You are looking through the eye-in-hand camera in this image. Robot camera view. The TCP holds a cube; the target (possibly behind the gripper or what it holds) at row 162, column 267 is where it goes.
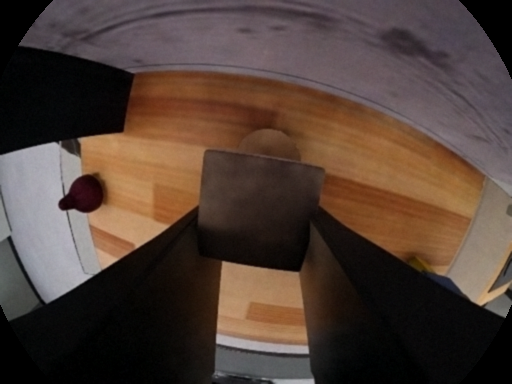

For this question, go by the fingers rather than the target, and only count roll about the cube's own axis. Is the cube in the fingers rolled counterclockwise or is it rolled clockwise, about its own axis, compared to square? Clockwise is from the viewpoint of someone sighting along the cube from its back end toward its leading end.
Clockwise
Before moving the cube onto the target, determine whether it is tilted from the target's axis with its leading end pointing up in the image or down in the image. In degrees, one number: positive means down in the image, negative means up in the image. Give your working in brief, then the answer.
Leading end at x=257, y=202
10 mm back along its center line: x=256, y=213
If it were straight, that would be at x=255, y=216
The difference has a component of 2.9 px up in the image
At about 3.61 px/mm, that's 2.9 / 3.61 = 0.8 mm
Its back end leans asin(0.8 / 10) = 5° that way, so its leading end points down in the image
Answer: 5
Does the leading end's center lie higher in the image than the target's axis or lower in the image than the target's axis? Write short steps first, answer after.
Leading end at x=257, y=202, target at x=267, y=162
Gap along the axis ≈ 26.8 mm
Pushed straight on, it lands at x=261, y=180
Its miss has a component of 18.1 px down in the image
Scale that way ≈ 2.29 px/mm
Offset = 18.1 / 2.29 = 7.9 mm
Answer: Lower
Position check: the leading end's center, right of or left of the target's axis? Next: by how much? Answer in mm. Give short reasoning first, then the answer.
Leading end at x=257, y=202, target at x=267, y=162
Gap along the axis ≈ 26.8 mm
Pushed straight on, it lands at x=261, y=180
Its miss has a component of 5.6 px left
Scale that way ≈ 2.34 px/mm
Offset = 5.6 / 2.34 = 2.4 mm
Answer: 2.4 mm left
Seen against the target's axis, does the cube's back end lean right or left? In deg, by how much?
1 degree right
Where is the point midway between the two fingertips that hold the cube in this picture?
x=253, y=197
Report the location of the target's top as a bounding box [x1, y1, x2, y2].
[234, 128, 301, 194]
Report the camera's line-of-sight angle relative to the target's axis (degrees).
9
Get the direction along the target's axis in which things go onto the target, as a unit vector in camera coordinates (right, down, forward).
[0.07, -0.30, 0.95]
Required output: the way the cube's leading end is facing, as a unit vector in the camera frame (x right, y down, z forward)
[0.05, -0.23, 0.97]
